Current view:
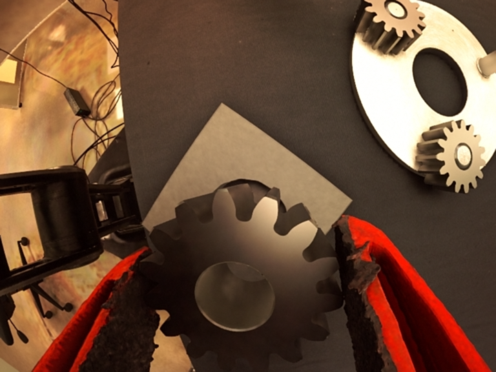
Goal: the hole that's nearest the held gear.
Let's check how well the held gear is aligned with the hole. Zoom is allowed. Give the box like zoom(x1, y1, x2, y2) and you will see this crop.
zoom(160, 110, 390, 340)
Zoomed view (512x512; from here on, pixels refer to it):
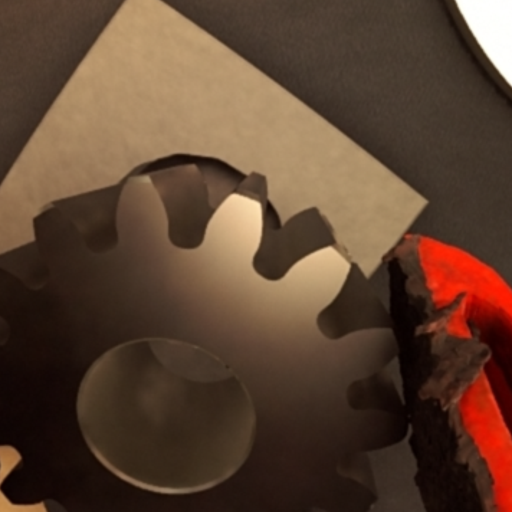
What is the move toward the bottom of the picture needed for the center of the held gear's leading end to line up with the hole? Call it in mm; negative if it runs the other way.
+3.4
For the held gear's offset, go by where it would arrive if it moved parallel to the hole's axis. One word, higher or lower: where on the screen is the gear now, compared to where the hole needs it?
higher
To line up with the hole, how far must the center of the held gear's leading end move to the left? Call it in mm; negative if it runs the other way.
+12.2
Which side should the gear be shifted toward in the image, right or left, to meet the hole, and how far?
Left, 12.2 mm
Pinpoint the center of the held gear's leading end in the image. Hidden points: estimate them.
(203, 328)
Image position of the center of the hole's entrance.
(186, 252)
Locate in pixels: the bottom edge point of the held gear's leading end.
(202, 464)
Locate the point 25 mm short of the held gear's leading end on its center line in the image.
(164, 420)
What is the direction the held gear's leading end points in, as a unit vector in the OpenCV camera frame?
[0.15, -0.05, 0.99]
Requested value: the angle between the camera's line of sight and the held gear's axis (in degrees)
21°
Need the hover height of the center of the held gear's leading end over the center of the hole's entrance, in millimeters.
58.6 mm
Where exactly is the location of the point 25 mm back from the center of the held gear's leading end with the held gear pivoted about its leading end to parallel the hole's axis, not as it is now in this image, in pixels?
(164, 424)
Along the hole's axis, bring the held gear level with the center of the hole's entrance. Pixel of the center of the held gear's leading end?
(237, 240)
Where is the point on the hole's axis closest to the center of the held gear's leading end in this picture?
(113, 345)
